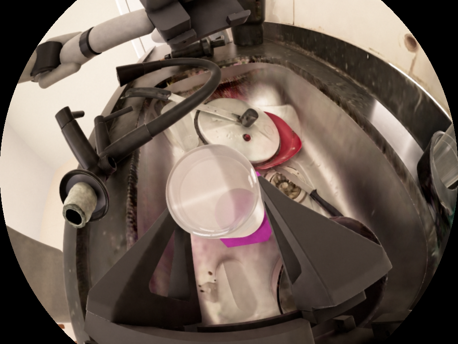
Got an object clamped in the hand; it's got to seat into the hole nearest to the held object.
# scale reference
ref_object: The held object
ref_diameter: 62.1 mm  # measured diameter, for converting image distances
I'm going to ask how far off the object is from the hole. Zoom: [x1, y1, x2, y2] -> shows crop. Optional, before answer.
[120, 144, 320, 344]
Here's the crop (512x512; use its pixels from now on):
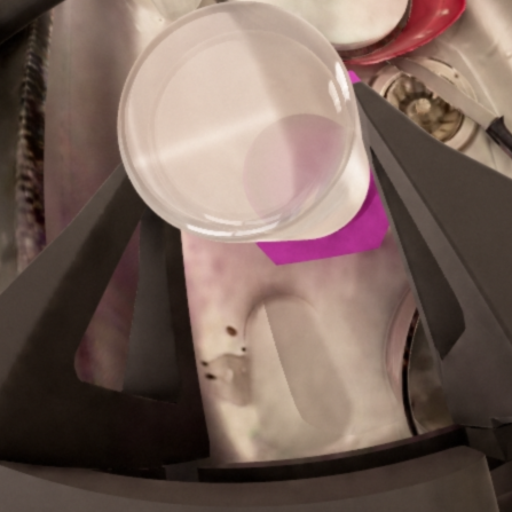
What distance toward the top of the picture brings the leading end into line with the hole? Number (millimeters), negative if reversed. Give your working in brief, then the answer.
Leading end at [303, 174], hole at [313, 174]
Gap along the axis ≈ 9.4 mm
Pushed straight in, it lands at [303, 169]
Its miss has a component of 4.2 px toward the top of the picture
Scale that way ≈ 1.94 px/mm
Offset = 4.2 / 1.94 = 2.2 mm
So: -2.2
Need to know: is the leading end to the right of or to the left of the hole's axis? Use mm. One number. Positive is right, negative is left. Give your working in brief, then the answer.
Leading end at [303, 174], hole at [313, 174]
Gap along the axis ≈ 9.4 mm
Pushed straight in, it lands at [303, 169]
Its miss has a component of 10.0 px left
Scale that way ≈ 2.02 px/mm
Offset = 10.0 / 2.02 = 5.0 mm
So: -5.0
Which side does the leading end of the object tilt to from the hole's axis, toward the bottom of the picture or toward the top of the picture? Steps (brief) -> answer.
Leading end at [303, 174]
50 mm back along its center line: [291, 165]
If it were straight, that would be at [305, 208]
The difference has a component of 40.2 px toward the top of the picture
At about 2.7 px/mm, that's 40.2 / 2.7 = 14.9 mm
Its tail end leans asin(14.9 / 50) = 17° that way, so its leading end points toward the bottom of the picture
So: Down
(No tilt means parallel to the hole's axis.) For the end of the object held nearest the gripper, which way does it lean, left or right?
left
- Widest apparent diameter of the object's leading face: 130 px
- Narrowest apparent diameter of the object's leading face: 128 px
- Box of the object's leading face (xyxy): [239, 110, 369, 239]
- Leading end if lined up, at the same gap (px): [314, 178]
